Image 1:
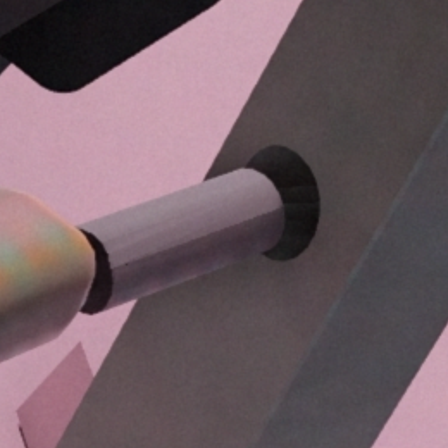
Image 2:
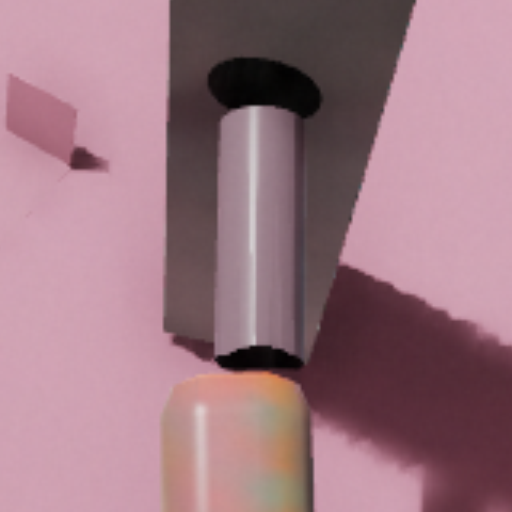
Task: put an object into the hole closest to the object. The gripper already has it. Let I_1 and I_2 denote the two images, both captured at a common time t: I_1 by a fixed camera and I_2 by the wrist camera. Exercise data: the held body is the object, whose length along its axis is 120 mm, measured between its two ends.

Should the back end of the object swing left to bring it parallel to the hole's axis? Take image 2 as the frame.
Yes
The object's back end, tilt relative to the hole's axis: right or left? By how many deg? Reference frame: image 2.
13.4° right
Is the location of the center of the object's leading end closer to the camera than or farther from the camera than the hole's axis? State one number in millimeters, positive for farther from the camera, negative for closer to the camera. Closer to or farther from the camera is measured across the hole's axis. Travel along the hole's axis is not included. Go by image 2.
0.2
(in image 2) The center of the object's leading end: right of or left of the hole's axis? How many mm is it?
0.6 mm right
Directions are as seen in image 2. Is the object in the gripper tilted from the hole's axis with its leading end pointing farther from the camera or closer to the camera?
Closer
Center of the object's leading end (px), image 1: (252, 209)
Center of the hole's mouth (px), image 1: (278, 203)
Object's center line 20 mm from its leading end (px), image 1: (126, 261)
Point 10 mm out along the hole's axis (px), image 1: (207, 206)
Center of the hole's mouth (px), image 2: (264, 91)
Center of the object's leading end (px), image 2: (262, 123)
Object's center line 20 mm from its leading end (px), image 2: (267, 303)
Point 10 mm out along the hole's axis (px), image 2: (245, 169)
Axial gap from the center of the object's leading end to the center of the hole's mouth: 4.0 mm
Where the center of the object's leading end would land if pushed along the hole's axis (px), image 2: (269, 93)
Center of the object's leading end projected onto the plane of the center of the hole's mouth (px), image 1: (280, 208)
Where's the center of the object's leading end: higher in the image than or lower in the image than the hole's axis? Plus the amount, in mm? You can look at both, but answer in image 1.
0.6 mm lower
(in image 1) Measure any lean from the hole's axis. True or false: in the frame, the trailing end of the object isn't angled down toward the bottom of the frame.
False
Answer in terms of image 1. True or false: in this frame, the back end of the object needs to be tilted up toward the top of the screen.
True
